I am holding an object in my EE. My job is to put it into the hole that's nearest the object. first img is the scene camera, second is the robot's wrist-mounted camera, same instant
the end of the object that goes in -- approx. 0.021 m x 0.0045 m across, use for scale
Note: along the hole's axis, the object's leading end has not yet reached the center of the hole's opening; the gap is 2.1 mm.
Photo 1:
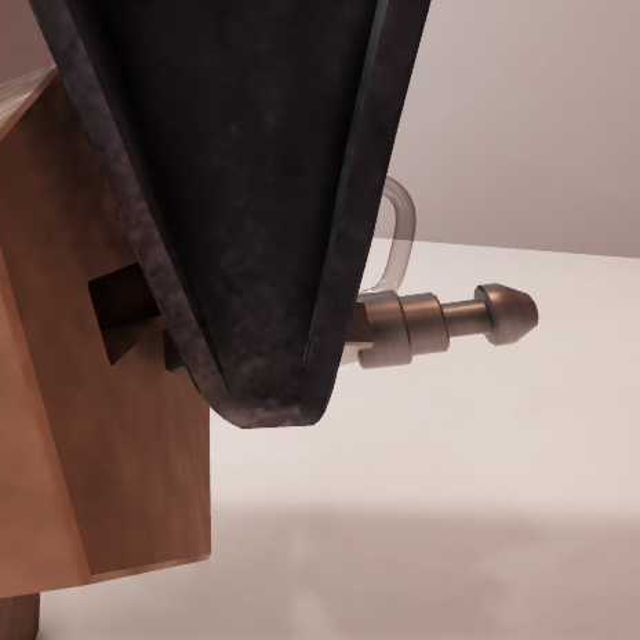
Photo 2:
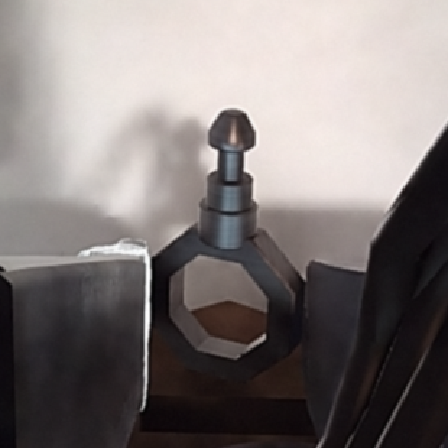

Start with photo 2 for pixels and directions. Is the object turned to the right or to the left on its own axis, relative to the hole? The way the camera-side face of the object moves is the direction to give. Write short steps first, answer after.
Across its leading end, its midline runs from (182, 360) to (260, 379)
Matched to the hole, that would run from (178, 368) to (263, 371)
So it's rolled about 24° to the left
Answer: Left
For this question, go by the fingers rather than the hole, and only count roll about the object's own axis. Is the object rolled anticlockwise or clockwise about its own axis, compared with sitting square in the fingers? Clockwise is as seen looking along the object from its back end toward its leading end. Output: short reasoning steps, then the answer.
Across its leading end, its midline runs from (182, 360) to (260, 379)
Square in the fingers, that would run from (178, 368) to (263, 371)
So it's rolled about 25° clockwise
Answer: Clockwise
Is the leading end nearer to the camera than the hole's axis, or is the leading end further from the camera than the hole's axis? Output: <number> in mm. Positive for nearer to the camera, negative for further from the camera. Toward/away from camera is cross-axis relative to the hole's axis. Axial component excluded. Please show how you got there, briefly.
Photo 2: leading end at (221, 369), hole at (230, 415)
Photo 1: leading end at (175, 355), hole at (137, 300)
Let g be the gap along the axis, d the offset away from photo 2's camera, and s the offset to the right in photo 2
s ≈ -1.5 mm
In photo 2 it looks 6.1 mm out along the axis: 0.79 g + 0.62 d = 6.1
In photo 1 it looks 7.1 mm across the axis (down is positive): 1.0 d + 0.06 s = 7.1
Solving: g = 2.1 mm, d = 7.2 mm
Answer: -7.2
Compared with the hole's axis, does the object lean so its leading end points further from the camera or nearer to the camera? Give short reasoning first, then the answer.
If it were straight, the object would be seen about 54° from end-on
It's seen about 60° from end-on
Its back end leans 60 - 54 = 6° further from the camera, so its leading end points nearer to the camera
Answer: Nearer
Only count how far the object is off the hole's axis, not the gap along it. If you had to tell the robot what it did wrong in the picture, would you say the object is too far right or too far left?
I'd say it's too far left.
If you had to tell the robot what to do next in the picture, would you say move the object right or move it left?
I'd say move it right.
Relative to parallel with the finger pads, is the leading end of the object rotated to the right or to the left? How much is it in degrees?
0°
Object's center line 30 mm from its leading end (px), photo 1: (461, 318)
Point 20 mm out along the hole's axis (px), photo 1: (312, 251)
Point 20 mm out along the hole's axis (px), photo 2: (237, 286)
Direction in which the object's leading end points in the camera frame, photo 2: [-0.05, 0.89, 0.45]
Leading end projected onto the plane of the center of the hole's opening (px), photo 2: (220, 382)
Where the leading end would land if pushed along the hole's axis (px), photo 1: (158, 359)
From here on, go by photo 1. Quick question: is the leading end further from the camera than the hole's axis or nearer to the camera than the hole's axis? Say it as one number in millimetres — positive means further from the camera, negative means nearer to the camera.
2.4
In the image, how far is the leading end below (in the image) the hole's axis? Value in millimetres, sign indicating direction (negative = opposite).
7.0
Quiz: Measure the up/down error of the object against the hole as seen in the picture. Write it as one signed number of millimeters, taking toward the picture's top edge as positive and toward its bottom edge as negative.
-7.0 mm
